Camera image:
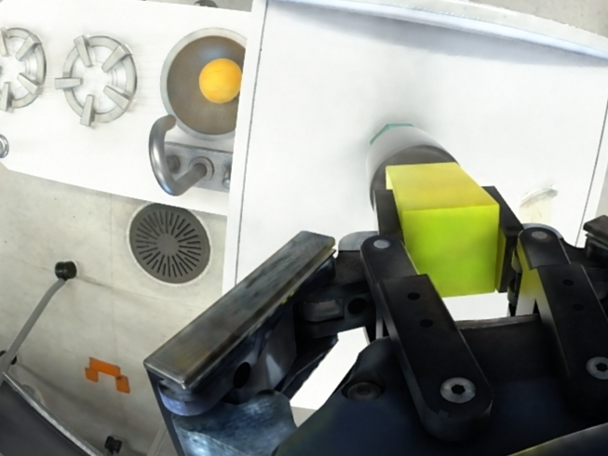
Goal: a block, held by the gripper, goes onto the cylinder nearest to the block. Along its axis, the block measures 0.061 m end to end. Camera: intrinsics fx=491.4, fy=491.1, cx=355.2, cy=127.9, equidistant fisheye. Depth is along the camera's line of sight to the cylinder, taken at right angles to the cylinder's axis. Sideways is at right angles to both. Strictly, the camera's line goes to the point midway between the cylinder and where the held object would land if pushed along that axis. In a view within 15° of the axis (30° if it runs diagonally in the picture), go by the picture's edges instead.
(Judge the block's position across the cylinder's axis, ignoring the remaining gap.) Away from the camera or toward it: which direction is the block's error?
Toward the camera.
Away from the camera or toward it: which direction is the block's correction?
Away from the camera.
